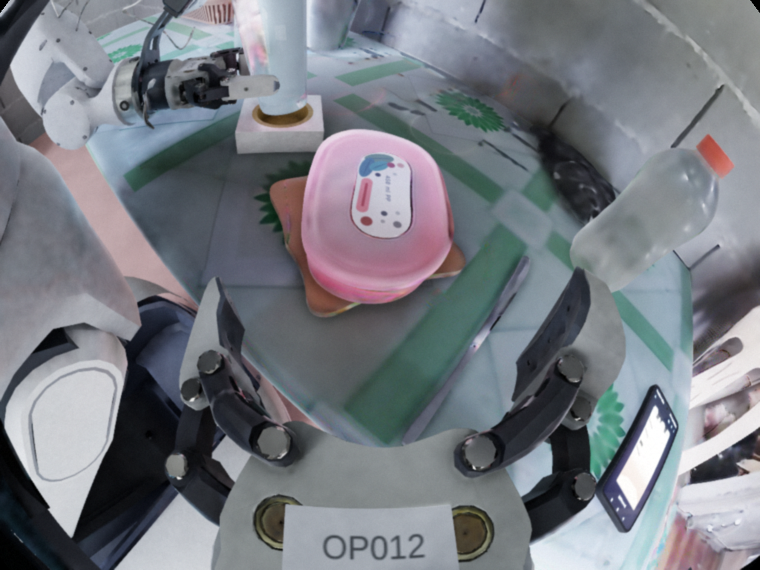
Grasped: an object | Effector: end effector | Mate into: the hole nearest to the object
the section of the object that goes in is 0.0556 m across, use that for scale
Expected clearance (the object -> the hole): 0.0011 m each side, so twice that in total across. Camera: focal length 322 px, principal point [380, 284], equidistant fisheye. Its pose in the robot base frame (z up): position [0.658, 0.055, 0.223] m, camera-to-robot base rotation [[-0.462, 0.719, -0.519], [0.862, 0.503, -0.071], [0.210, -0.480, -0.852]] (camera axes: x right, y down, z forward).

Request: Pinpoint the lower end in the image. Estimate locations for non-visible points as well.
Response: [284, 105]
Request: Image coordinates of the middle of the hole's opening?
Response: [282, 111]
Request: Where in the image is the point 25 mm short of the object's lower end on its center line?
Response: [281, 85]
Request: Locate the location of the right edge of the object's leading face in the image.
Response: [307, 101]
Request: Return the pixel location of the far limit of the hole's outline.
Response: [283, 99]
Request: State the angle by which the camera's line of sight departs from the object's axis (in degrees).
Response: 65 degrees
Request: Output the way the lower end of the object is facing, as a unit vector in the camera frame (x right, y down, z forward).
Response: [-0.03, 0.52, 0.85]
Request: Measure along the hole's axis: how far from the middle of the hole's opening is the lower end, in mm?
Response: 7 mm
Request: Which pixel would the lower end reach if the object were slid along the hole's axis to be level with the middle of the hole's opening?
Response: [284, 110]
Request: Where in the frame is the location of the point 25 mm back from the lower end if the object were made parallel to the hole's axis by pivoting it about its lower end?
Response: [285, 85]
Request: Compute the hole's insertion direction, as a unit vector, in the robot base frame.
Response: [0.00, 0.00, -1.00]
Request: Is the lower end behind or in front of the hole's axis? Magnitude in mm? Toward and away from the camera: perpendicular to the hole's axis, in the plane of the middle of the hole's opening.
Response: Can't tell exactly from this view: somewhere between 6 mm in front and 4 mm behind. I'd look again from closer, or from another side.
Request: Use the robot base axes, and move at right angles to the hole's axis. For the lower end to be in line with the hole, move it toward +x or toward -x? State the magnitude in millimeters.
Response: +x, 3 mm
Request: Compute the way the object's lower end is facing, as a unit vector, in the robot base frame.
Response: [-0.06, 0.17, -0.98]
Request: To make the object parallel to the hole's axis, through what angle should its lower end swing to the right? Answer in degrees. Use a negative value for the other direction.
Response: -10
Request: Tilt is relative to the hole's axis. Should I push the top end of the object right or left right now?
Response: Right
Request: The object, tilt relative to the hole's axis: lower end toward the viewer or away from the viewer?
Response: toward
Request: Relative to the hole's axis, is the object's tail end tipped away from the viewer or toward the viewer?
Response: away
